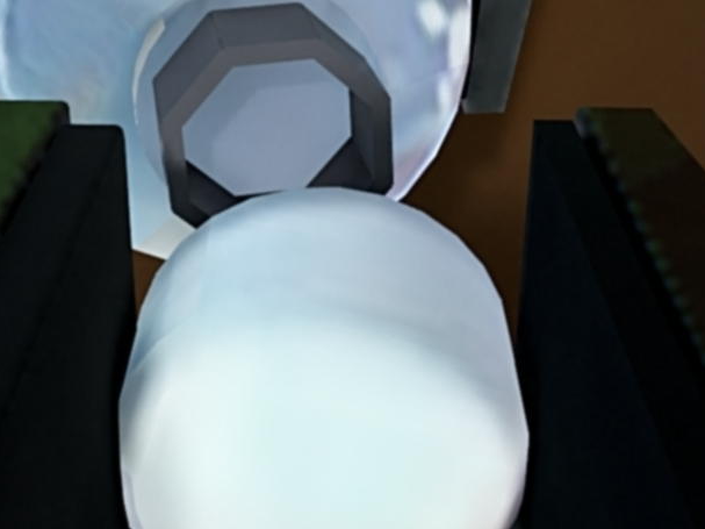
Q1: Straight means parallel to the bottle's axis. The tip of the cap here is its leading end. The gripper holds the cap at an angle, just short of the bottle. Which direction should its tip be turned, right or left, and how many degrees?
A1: Left, 11 degrees

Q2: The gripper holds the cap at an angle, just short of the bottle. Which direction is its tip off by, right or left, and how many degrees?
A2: Right, 11 degrees

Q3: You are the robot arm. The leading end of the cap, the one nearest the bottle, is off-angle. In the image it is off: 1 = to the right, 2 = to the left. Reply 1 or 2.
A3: 1

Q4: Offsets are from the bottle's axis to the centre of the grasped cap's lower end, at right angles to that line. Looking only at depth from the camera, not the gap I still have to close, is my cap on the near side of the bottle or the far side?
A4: It's on the far side.

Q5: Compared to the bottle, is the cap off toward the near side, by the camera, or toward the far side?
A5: Toward the far side, 4 mm.

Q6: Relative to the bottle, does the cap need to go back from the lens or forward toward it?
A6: Forward toward the lens, 4 mm.

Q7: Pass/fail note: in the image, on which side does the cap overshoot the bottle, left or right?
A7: Left

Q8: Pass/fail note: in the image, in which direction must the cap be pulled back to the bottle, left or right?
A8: Right
